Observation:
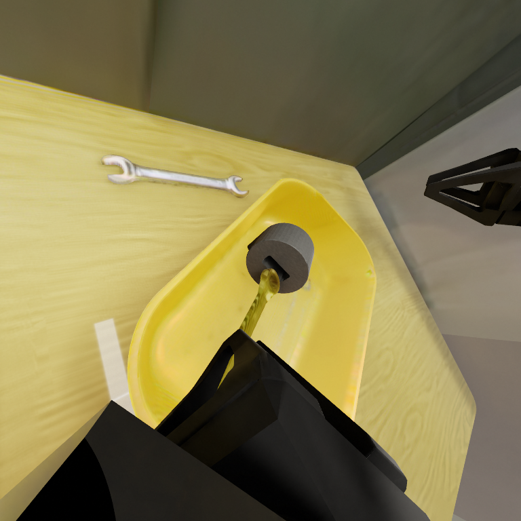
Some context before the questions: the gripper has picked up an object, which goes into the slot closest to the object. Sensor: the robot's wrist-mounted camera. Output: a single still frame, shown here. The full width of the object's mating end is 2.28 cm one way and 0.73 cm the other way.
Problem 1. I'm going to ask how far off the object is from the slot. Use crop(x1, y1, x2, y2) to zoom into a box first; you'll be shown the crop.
crop(210, 220, 330, 340)
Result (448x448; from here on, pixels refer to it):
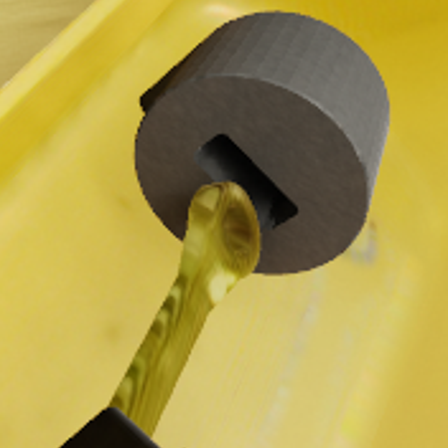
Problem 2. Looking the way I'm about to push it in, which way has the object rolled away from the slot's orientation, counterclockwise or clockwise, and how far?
Clockwise, 20°.
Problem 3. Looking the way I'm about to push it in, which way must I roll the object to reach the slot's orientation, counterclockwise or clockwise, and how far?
Counterclockwise, 20°.
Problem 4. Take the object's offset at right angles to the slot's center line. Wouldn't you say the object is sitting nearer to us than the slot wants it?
No
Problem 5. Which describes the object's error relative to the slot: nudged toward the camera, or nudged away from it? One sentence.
It's nudged away from the camera.
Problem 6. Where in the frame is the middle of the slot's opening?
[245, 183]
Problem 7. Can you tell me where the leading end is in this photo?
[239, 202]
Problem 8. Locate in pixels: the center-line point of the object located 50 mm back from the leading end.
[163, 356]
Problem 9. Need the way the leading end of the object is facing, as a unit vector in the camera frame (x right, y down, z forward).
[0.35, -0.54, 0.77]
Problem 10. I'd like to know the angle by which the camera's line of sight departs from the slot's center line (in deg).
39°
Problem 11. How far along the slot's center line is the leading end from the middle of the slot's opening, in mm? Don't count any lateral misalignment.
1.2 mm
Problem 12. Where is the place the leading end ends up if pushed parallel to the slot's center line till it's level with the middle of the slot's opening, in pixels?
[240, 199]
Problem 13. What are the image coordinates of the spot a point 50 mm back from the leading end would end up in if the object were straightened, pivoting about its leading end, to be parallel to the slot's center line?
[164, 353]
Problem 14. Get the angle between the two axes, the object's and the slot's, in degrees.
1°
